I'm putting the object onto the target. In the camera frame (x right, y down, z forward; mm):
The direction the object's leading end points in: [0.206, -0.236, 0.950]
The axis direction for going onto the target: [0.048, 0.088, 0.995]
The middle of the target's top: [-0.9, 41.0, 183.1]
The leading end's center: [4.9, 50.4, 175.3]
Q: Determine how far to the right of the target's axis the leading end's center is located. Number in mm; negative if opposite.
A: 6.1
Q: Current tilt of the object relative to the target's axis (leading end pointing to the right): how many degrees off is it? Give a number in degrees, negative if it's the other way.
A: 9
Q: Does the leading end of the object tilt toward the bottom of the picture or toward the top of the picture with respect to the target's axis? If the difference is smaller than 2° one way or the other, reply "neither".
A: Up
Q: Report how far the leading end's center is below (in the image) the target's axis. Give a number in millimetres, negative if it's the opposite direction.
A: 10.0
